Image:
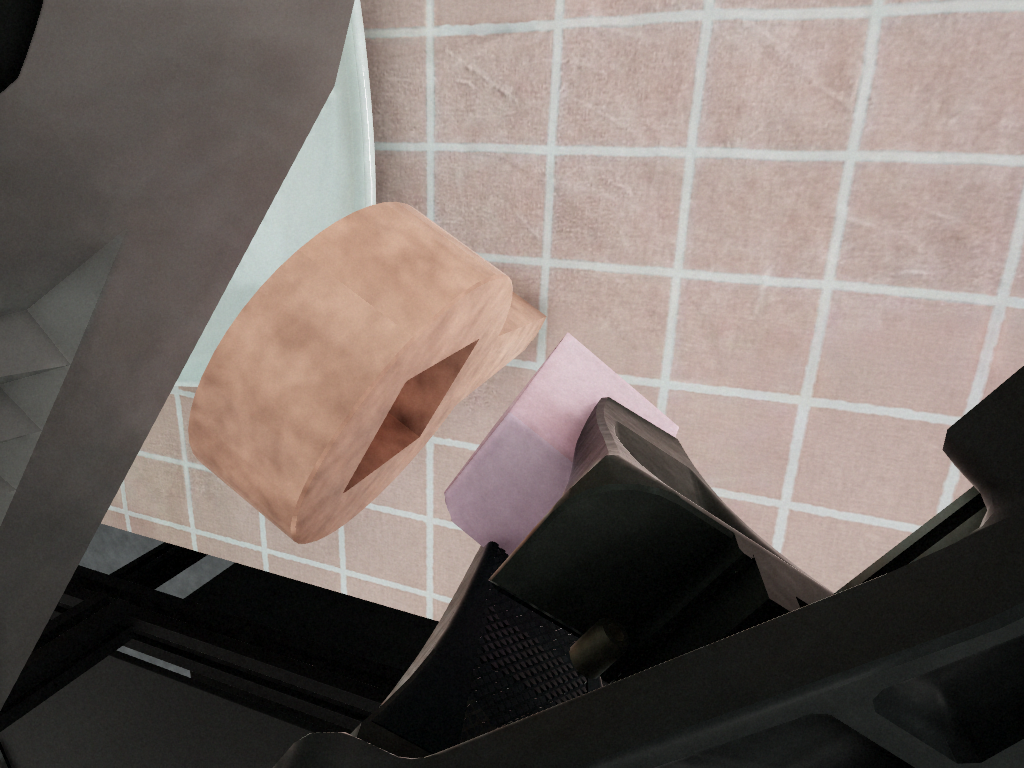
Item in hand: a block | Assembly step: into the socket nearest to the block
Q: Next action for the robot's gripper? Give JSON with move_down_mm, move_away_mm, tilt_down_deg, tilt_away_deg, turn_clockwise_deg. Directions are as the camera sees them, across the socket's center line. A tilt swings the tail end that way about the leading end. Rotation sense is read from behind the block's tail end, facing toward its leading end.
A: {"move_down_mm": 11.7, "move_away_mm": 16.6, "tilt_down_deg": 0, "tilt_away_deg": -7, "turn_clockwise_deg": 10}
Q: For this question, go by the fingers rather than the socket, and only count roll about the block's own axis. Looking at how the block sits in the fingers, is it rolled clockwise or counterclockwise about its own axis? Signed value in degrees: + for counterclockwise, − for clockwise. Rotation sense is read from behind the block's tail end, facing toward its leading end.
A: 11
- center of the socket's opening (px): [414, 412]
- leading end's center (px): [501, 417]
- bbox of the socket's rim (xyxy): [341, 338, 479, 494]
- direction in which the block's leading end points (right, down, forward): [-0.79, -0.61, 0.01]
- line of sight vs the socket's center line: 77 deg
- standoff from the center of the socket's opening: 20.2 mm
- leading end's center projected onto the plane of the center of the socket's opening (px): [431, 363]
